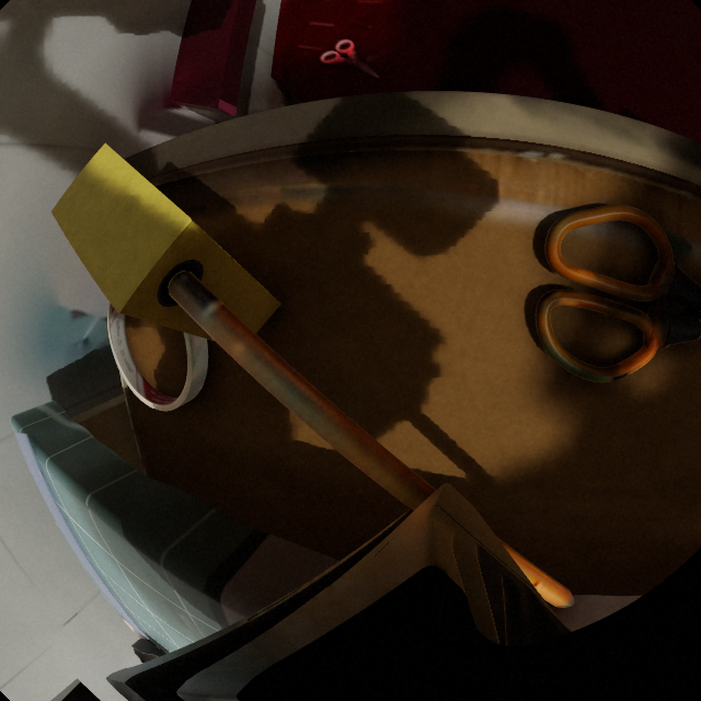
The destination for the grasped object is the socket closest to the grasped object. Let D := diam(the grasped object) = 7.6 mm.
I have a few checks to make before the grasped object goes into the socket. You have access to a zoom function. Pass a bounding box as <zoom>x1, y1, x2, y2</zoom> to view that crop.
<zoom>110, 200, 290, 380</zoom>
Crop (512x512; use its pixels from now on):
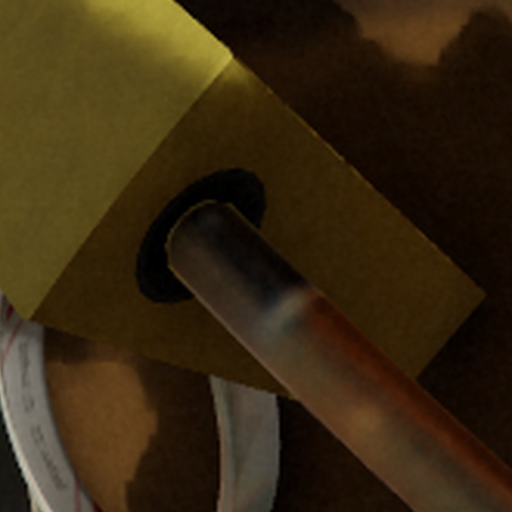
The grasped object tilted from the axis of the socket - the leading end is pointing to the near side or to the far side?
near side
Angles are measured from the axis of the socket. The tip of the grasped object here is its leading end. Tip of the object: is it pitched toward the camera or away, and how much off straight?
Toward, 7.7°
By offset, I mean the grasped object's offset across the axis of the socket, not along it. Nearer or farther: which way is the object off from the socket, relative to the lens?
Nearer
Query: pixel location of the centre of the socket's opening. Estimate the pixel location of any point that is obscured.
(202, 238)
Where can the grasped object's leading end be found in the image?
(190, 226)
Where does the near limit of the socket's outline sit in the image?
(173, 207)
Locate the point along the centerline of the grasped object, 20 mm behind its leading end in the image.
(347, 381)
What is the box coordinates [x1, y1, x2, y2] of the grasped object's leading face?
[157, 191, 222, 259]
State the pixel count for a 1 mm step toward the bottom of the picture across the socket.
11.1
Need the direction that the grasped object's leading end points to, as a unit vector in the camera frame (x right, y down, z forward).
[-0.75, -0.67, -0.04]
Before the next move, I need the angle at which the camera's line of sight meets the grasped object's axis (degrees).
62.2°
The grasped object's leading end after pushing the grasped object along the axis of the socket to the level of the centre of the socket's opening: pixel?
(181, 216)
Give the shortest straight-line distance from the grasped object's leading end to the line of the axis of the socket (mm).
5 mm
